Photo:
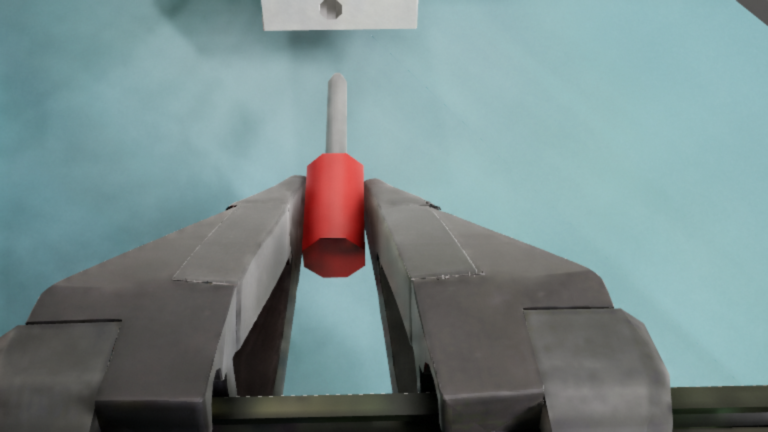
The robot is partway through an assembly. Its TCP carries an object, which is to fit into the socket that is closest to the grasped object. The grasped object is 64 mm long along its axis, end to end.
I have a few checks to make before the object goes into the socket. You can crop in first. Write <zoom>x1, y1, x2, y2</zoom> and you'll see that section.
<zoom>220, 0, 420, 200</zoom>
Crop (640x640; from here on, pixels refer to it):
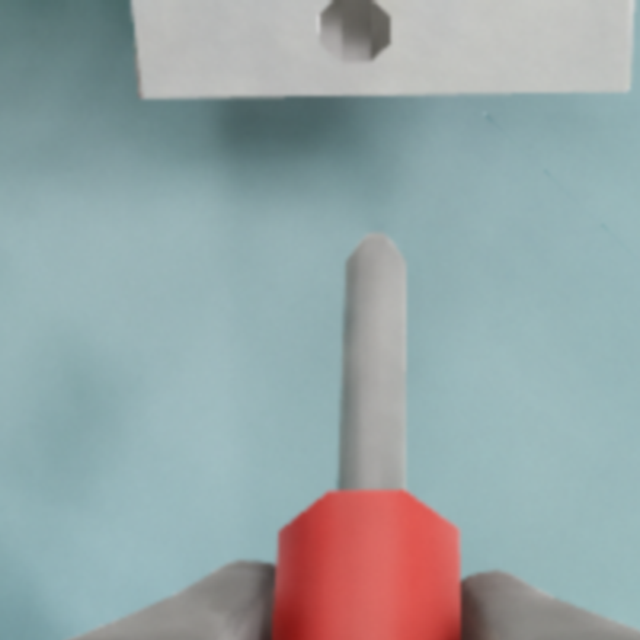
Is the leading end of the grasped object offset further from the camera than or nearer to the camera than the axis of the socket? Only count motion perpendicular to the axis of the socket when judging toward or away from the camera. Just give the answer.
Further
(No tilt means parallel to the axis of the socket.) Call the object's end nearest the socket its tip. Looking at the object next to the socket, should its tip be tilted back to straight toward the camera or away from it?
Its tip should be tilted back away from the camera.
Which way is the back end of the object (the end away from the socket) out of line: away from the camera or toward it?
Away from the camera
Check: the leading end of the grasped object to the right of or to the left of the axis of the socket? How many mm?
2.1 mm right
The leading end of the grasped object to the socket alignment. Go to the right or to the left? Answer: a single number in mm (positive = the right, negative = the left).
-2.1
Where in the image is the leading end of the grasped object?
(376, 243)
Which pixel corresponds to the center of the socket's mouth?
(354, 29)
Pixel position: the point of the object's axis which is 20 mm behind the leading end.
(373, 396)
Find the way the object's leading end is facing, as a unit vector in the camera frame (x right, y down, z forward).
[-0.03, -0.73, 0.68]
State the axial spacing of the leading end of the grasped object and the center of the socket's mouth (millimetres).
21.9
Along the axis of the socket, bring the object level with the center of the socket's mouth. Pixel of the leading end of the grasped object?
(376, 109)
